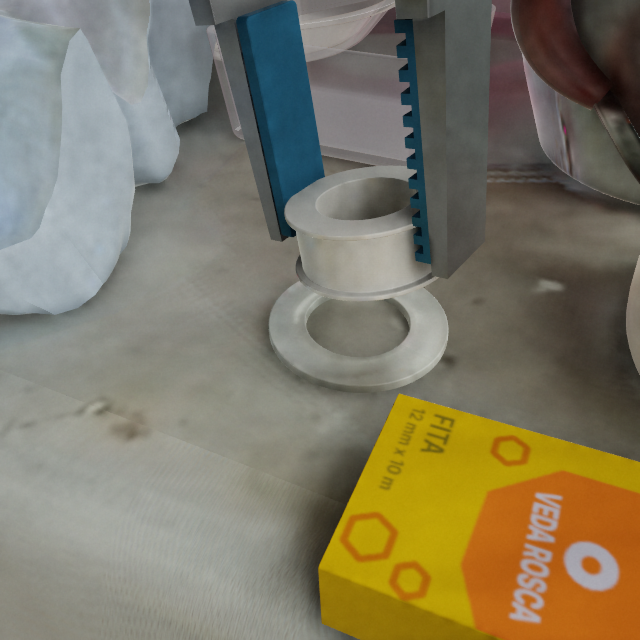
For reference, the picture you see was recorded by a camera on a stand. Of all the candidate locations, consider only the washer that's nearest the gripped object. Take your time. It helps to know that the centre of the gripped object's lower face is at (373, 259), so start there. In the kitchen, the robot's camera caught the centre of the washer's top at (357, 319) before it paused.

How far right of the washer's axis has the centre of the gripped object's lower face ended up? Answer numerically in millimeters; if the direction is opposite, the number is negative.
3.8
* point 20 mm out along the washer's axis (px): (358, 262)
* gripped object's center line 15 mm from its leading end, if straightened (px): (374, 202)
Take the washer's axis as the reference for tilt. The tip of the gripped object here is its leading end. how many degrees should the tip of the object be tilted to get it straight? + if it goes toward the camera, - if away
-6°
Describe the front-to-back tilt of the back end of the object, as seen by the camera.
Leaning away from the camera
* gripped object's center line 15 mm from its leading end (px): (366, 199)
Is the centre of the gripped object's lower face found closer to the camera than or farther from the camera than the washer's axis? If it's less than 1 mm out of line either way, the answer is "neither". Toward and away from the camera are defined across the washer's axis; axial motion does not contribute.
closer
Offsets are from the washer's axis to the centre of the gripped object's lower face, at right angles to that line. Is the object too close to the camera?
Yes.
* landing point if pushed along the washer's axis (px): (371, 361)
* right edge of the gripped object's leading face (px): (453, 250)
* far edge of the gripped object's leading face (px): (374, 224)
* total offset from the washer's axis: 17.3 mm
